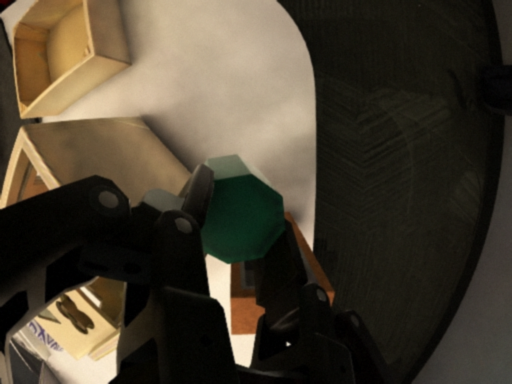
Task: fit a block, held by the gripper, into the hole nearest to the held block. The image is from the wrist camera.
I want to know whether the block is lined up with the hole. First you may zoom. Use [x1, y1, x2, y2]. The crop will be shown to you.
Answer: [60, 74, 370, 384]
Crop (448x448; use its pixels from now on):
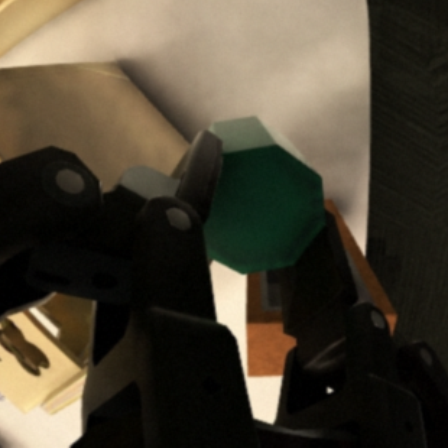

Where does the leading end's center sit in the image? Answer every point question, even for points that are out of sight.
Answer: [258, 237]

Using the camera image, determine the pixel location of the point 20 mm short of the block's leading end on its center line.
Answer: [250, 184]

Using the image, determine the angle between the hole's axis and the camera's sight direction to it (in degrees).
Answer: 57 degrees

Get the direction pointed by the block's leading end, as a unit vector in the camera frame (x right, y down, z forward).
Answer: [0.10, 0.93, 0.36]

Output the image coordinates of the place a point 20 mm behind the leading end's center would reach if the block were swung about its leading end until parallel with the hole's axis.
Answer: [259, 182]

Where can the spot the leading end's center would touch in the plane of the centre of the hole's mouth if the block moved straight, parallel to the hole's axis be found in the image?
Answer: [258, 304]

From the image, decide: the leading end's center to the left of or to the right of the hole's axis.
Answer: Left

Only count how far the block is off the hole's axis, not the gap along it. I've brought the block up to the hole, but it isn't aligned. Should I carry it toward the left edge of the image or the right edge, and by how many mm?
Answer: The right edge, 21 mm

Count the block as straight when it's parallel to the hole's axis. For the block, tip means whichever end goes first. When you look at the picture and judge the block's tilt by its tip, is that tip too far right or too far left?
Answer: The tip is too far right.

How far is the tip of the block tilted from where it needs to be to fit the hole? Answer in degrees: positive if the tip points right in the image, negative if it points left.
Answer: +7°

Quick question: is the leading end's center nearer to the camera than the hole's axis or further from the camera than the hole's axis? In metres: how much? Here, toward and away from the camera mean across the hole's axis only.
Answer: Nearer, 0.022 m

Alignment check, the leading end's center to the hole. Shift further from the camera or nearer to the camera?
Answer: Further

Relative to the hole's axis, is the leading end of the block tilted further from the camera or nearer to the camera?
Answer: Further

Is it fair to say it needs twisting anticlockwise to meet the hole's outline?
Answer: No
